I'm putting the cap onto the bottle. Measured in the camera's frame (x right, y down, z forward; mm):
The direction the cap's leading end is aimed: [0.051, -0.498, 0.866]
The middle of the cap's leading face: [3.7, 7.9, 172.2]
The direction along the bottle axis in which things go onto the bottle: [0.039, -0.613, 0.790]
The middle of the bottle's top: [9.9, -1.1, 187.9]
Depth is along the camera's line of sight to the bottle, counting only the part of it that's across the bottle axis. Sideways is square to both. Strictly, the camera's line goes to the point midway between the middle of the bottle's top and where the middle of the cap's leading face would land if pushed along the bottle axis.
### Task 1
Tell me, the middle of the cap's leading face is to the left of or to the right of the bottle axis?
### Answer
left
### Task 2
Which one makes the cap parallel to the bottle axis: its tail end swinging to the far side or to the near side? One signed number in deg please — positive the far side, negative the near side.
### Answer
8
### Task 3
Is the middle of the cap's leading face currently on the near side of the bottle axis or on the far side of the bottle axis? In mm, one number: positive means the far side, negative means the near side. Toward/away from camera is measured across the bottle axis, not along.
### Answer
-2.6
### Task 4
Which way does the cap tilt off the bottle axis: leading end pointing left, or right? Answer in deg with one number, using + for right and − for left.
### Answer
1
